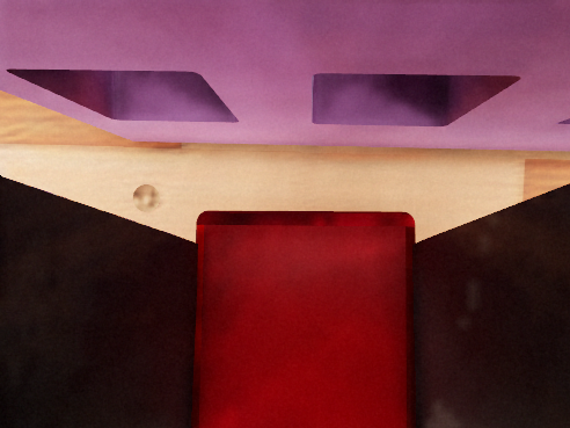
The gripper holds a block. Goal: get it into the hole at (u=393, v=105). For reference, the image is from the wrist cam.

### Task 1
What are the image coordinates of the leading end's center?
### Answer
(307, 217)
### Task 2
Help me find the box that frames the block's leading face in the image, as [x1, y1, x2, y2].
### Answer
[193, 208, 418, 223]
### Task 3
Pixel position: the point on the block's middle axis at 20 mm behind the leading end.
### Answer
(305, 337)
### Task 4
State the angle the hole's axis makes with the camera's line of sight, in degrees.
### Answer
74°
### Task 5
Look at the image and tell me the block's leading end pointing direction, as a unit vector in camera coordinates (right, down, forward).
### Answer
[0.01, -1.00, 0.06]
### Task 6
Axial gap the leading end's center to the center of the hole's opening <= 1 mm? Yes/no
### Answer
no
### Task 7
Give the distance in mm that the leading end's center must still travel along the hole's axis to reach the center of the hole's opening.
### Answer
22 mm
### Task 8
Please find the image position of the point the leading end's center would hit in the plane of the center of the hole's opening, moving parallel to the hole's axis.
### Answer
(311, 87)
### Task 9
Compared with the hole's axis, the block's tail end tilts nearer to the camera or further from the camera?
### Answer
nearer
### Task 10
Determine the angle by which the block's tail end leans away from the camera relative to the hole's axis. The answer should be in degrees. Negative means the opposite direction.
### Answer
-5
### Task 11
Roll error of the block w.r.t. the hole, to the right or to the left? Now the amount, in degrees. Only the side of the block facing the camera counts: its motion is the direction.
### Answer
left, 1°
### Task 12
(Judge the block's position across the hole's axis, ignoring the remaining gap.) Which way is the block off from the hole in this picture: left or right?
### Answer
left
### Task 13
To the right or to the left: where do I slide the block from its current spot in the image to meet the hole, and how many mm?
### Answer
To the right, 15 mm
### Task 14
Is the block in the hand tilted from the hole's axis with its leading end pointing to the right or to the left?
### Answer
left
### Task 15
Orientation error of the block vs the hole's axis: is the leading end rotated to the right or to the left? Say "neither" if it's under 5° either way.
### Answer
neither
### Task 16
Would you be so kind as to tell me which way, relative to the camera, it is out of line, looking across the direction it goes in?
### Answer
Toward the camera
